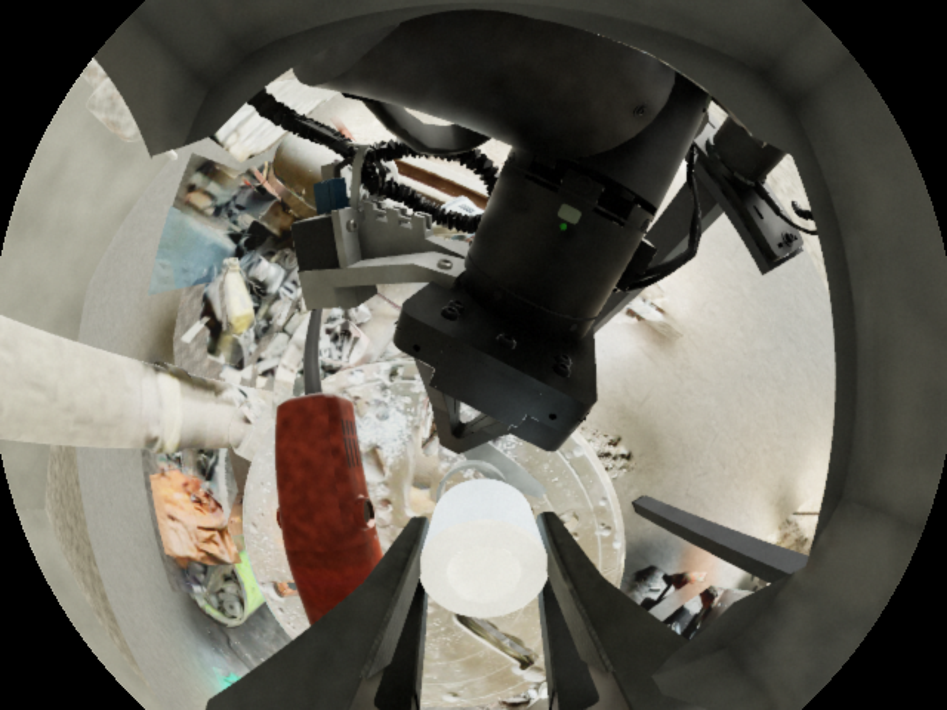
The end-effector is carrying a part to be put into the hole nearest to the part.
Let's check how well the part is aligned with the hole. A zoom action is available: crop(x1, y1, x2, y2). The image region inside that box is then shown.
crop(390, 390, 590, 590)
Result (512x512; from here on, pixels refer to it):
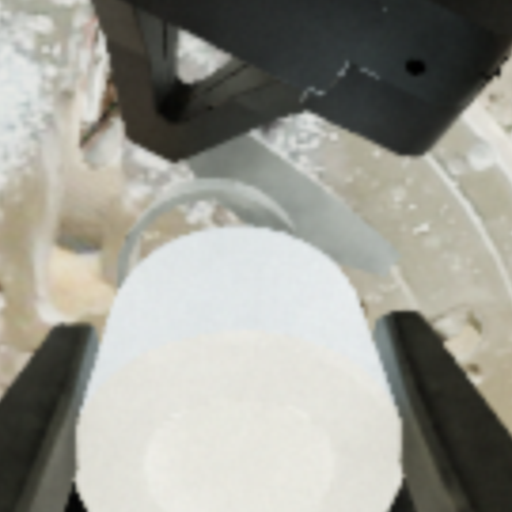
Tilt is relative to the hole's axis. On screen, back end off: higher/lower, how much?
Lower, 11°
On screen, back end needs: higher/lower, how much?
Higher, 11°
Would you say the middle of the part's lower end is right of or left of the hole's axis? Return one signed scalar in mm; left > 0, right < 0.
-6
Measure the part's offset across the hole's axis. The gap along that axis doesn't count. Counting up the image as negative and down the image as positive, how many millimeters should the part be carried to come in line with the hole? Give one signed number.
+6 mm
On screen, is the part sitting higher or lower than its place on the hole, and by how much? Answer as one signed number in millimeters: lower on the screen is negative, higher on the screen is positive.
+6 mm
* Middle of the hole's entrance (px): (210, 282)
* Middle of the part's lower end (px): (236, 337)
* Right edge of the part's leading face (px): (362, 333)
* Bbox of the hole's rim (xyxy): [126, 199, 295, 359]
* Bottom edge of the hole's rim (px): (210, 361)
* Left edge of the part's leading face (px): (109, 335)
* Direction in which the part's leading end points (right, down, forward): [0.01, 0.01, 1.00]
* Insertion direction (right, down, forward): [0.03, 0.21, 0.98]
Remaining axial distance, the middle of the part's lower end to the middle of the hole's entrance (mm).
Unclear when looking along the axis: roughly 46 to 66 mm. A side view would help.
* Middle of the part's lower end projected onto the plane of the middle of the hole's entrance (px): (238, 253)
